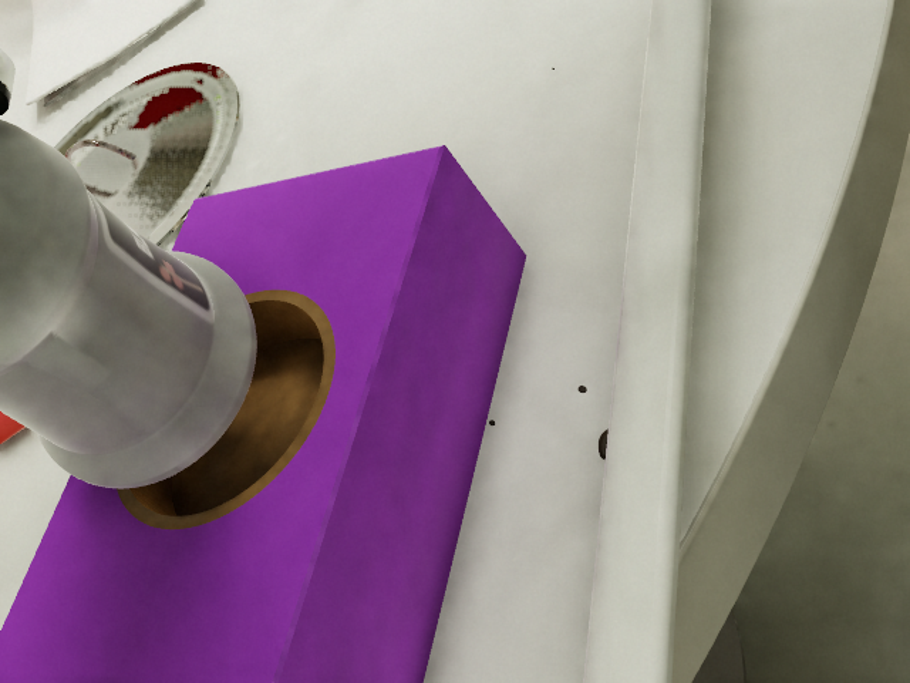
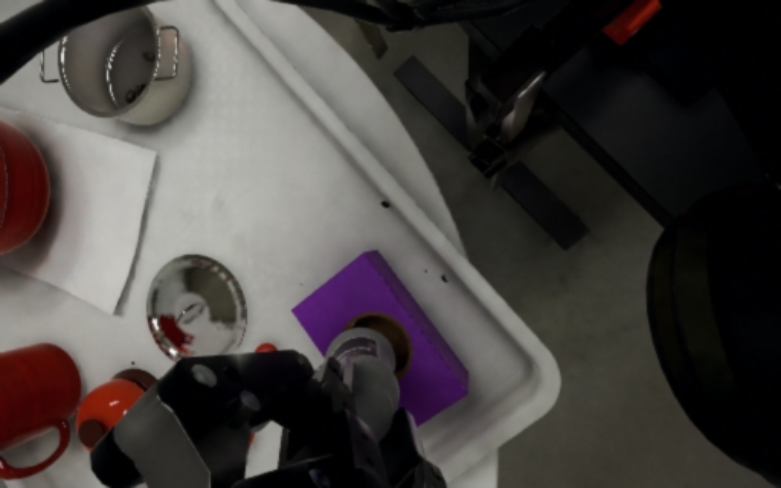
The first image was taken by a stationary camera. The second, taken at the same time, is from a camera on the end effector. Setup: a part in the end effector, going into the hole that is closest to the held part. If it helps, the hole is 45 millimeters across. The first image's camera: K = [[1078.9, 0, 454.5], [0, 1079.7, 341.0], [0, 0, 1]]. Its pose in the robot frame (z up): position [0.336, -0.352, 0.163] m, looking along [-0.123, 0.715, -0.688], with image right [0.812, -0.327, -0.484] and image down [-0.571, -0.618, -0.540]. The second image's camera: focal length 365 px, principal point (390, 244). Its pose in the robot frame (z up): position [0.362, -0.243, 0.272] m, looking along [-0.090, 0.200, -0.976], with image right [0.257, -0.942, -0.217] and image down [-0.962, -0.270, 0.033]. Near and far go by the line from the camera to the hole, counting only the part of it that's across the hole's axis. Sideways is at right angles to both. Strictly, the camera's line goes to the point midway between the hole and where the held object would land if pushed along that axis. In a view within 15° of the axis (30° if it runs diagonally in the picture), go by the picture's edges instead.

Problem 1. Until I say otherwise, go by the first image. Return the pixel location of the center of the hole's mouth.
(220, 402)
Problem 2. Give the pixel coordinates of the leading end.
(147, 369)
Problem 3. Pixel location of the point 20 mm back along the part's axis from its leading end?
(79, 326)
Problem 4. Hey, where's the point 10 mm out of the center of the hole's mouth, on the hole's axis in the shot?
(184, 373)
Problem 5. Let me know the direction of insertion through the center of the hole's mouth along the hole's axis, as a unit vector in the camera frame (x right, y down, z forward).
[0.48, 0.54, 0.69]
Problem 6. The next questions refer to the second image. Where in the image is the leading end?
(360, 361)
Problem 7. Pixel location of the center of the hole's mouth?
(375, 349)
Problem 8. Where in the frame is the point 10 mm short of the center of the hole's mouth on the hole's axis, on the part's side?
(371, 354)
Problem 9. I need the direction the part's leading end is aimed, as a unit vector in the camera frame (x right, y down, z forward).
[-0.09, -0.04, 1.00]
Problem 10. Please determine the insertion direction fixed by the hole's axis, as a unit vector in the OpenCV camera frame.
[0.22, -0.03, 0.98]
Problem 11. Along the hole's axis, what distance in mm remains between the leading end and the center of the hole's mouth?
12 mm
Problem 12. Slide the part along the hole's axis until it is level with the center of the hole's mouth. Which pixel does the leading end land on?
(365, 355)
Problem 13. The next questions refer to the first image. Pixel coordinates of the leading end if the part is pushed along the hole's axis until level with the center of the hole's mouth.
(190, 402)
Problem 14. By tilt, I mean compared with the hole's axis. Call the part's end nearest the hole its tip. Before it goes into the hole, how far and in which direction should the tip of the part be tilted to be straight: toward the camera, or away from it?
17° toward the camera
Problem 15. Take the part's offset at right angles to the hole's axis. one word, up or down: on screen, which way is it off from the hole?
down
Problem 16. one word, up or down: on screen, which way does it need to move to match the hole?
up
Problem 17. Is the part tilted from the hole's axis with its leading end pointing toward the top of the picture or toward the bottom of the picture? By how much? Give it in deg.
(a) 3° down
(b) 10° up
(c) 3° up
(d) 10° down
c
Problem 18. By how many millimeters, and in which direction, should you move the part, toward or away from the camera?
7 mm toward the camera
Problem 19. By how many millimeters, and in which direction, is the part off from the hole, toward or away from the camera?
7 mm away from the camera
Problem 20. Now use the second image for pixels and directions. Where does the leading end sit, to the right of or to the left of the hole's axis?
left
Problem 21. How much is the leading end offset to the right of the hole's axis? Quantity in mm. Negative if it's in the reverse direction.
-7
